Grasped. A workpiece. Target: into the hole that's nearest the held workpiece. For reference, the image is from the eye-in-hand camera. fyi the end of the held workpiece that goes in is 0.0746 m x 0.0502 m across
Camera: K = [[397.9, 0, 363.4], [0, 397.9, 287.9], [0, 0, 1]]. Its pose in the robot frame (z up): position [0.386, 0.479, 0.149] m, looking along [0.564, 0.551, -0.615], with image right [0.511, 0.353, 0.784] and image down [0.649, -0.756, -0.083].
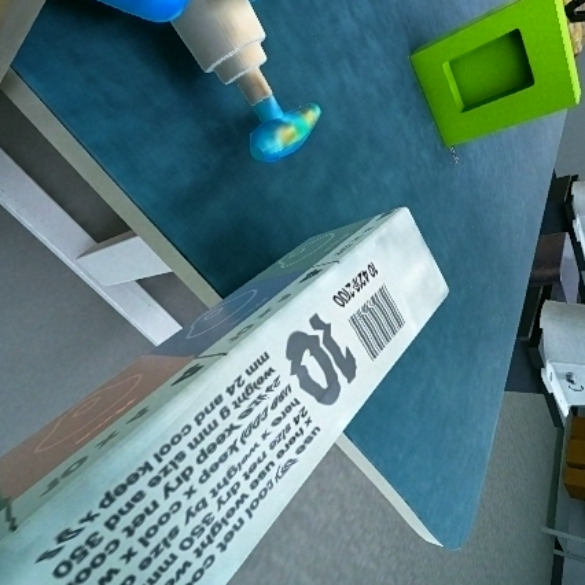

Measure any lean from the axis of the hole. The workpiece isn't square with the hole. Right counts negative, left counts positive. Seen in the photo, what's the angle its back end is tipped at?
9.6°
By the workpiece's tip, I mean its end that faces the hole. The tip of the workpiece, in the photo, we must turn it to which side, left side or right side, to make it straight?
left
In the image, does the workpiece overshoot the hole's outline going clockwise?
No.
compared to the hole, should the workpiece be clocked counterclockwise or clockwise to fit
clockwise
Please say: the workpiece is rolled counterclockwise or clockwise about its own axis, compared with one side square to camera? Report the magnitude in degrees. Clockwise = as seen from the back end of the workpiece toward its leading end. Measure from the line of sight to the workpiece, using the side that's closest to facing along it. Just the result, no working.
22.0° clockwise
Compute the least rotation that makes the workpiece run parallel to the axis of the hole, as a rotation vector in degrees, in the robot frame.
[-5, 1, 10]
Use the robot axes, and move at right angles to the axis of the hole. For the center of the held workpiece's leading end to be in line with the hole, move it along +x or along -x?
-x
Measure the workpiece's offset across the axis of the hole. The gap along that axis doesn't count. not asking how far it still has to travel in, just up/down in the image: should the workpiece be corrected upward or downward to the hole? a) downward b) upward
b
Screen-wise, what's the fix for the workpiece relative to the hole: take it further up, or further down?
Take it further up on the screen.
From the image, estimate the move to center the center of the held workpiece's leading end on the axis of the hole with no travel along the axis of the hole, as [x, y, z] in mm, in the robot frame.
[-3.7, 0.4, -1.7]
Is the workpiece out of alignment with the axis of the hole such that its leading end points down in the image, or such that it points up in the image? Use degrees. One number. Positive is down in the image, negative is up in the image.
6.4
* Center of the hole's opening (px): (487, 74)
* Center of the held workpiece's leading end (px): (377, 261)
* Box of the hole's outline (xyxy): [441, 26, 535, 114]
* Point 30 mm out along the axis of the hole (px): (480, 85)
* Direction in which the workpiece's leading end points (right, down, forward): [0.55, -0.54, 0.64]
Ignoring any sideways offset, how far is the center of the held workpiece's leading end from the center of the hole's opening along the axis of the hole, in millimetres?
Can't tell exactly from this far: roughly 266 to 313 mm. A closer look would help.
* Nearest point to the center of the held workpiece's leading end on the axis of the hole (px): (371, 256)
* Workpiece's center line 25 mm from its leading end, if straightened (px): (358, 292)
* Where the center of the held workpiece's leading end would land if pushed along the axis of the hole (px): (490, 77)
